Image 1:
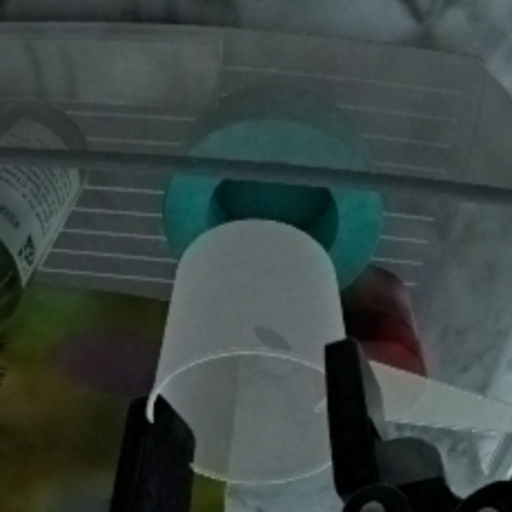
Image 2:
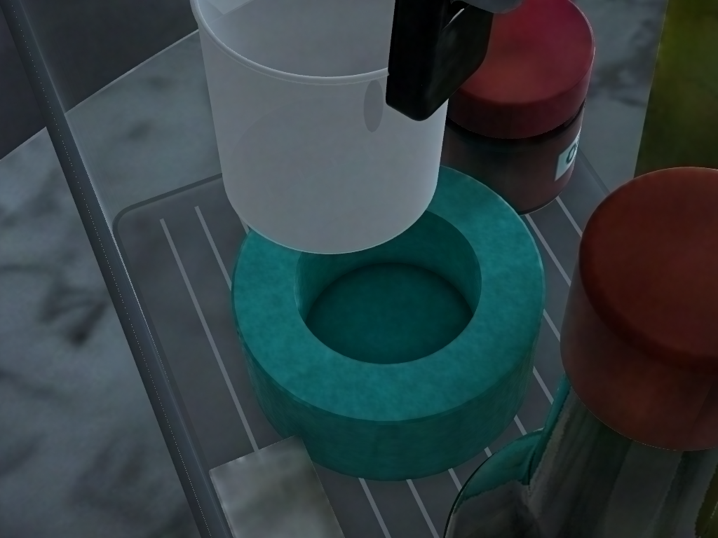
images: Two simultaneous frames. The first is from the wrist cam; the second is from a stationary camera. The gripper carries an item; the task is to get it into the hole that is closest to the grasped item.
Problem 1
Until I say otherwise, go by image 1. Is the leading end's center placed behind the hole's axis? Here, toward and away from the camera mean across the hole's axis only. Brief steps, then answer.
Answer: Image 1: leading end at [256, 284], hole at [272, 221]
Image 2: leading end at [330, 170], hole at [387, 280]
Let g be the gap along the axis, d the offset away from image 1's camera, and s the offset to the right in image 1
s ≈ -3.8 mm
In image 1 it looks 17.1 mm out along the axis: 0.5 g + 0.87 d + 0.01 s = 17.1
In image 2 it looks -10.6 mm across the axis (right is positive): 0.91 d - 0.41 s = -10.6
Solving: g = 57.5 mm, d = -13.4 mm
=> No
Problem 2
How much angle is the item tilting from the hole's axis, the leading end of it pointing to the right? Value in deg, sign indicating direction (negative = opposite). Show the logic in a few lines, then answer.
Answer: Leading end at [256, 284]
30 mm back along its center line: [253, 363]
If it were straight, that would be at [250, 356]
The difference has a component of 3.7 px to the right
At about 4.18 px/mm, that's 3.7 / 4.18 = 0.9 mm
Its rear end leans asin(0.9 / 30) = 2° that way, so its leading end points to the left
=> -2
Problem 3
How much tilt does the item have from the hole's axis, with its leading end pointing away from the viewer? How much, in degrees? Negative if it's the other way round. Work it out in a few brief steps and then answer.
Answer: If it were straight, the item would be seen about 35° from end-on
It's seen about 40° from end-on
Its rear end leans 40 - 35 = 5° away from the viewer, so its leading end points toward the viewer
=> -5
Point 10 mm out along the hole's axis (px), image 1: [271, 236]
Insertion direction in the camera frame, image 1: [0.14, -0.58, 0.80]
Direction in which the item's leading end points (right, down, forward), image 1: [0.11, -0.64, 0.76]
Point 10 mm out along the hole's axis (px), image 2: [386, 258]
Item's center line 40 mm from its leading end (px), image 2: [328, 22]
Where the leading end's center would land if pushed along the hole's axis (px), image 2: [345, 313]
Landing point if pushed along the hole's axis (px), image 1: [263, 187]
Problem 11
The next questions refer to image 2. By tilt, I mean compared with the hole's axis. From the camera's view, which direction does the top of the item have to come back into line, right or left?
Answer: Left
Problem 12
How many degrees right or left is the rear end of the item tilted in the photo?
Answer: 3° right.
